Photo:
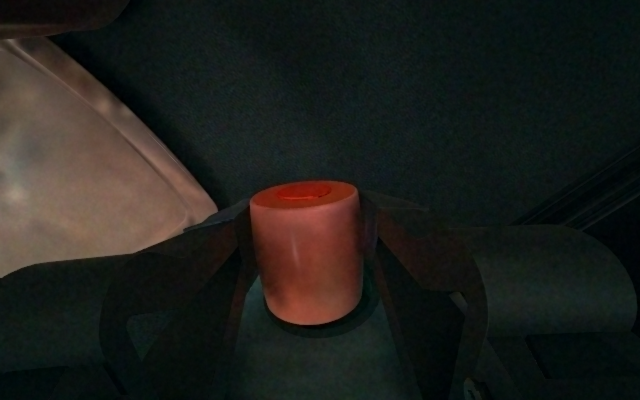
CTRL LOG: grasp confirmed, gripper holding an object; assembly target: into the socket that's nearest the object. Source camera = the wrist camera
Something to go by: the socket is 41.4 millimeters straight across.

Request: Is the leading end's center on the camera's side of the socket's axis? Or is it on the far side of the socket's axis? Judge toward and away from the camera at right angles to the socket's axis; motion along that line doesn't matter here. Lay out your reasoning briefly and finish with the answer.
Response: Leading end at [314, 292], socket at [321, 287]
Gap along the axis ≈ 5.9 mm
Pushed straight in, it lands at [316, 304]
Its miss has a component of 15.9 px towards the camera
Scale that way ≈ 1.84 px/mm
Offset = 15.9 / 1.84 = 8.6 mm
=> camera's side
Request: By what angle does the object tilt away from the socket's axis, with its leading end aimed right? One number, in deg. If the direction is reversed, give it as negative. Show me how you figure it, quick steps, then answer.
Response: Leading end at [314, 292]
30 mm back along its center line: [306, 218]
If it were straight, that would be at [305, 225]
The difference has a component of 2.1 px right
At about 2.92 px/mm, that's 2.1 / 2.92 = 0.7 mm
Its tail end leans asin(0.7 / 30) = 1° that way, so its leading end points left
=> -1
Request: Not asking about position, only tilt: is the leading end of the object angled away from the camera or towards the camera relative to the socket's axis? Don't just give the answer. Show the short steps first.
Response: If it were straight, the object would be seen about 46° from end-on
It's seen about 56° from end-on
Its tail end leans 56 - 46 = 10° away from the camera, so its leading end points towards the camera
=> towards
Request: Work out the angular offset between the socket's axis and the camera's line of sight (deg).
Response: 47°
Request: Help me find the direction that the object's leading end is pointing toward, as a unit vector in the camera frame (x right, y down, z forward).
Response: [0.08, 0.96, 0.28]
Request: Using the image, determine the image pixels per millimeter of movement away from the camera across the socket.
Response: 1.7
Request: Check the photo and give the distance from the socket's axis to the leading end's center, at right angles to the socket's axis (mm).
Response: 9.2 mm
